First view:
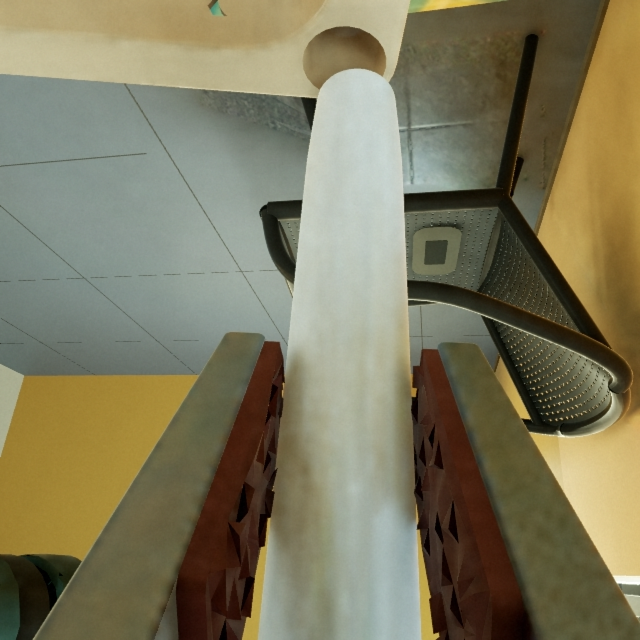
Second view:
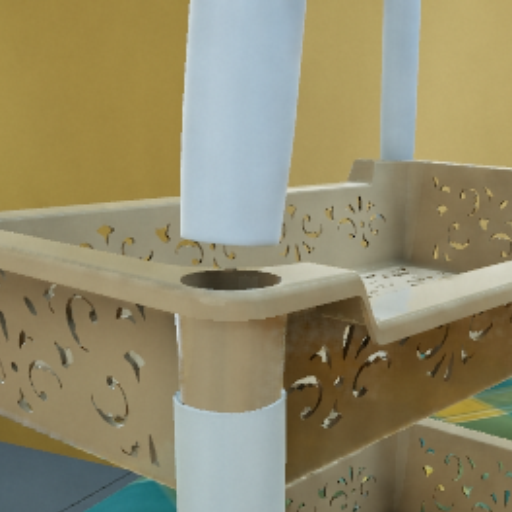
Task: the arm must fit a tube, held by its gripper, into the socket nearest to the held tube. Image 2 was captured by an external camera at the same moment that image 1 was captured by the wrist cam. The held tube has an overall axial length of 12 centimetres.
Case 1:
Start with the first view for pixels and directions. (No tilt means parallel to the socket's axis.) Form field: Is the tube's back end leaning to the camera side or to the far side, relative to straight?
The back end leans 7.1° to the camera side.
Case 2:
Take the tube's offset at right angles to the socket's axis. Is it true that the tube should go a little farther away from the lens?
No
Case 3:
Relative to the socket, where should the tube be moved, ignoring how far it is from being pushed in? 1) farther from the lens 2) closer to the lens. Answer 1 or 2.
2
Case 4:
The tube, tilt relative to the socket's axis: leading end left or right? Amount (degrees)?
0.2° left
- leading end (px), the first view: (356, 102)
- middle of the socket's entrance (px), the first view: (344, 63)
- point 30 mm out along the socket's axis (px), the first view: (337, 188)
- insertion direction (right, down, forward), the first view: [0.06, -0.91, 0.41]
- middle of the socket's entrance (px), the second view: (231, 279)
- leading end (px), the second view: (230, 241)
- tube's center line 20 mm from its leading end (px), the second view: (240, 110)
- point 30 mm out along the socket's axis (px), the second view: (229, 88)
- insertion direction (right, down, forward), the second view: [-0.03, 0.98, 0.20]
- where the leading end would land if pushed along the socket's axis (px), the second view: (230, 285)
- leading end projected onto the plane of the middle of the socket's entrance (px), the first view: (357, 76)
